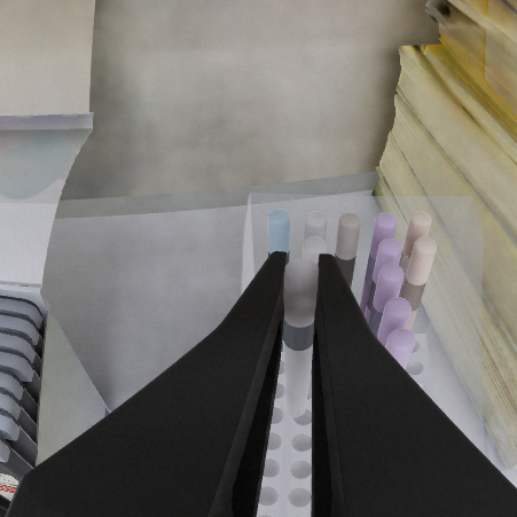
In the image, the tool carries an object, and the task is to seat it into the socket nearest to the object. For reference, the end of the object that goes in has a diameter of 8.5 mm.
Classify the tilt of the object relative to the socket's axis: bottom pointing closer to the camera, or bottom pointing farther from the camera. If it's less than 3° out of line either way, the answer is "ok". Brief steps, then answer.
If it were straight, the object would be seen about 24° from end-on
It's seen about 12° from end-on
Its upper end leans 24 - 12 = 12° closer to the camera, so its bottom points farther from the camera
Answer: Farther
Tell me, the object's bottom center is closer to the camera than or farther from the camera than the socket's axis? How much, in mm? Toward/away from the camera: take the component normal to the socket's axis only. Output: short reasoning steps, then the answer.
Bottom at (295, 409), socket at (303, 416)
Gap along the axis ≈ 14.4 mm
Pushed straight in, it lands at (295, 421)
Its miss has a component of 5.2 px closer to the camera
Scale that way ≈ 1.86 px/mm
Offset = 5.2 / 1.86 = 2.8 mm
Answer: Closer, 2.8 mm
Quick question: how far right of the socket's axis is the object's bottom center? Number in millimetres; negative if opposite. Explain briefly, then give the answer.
Bottom at (295, 409), socket at (303, 416)
Gap along the axis ≈ 14.4 mm
Pushed straight in, it lands at (295, 421)
Its miss has a component of 7.9 px left
Scale that way ≈ 2.18 px/mm
Offset = 7.9 / 2.18 = 3.6 mm
Answer: -3.6
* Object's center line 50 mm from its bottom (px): (297, 381)
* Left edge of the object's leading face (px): (285, 408)
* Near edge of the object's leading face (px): (295, 417)
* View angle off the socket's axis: 24°
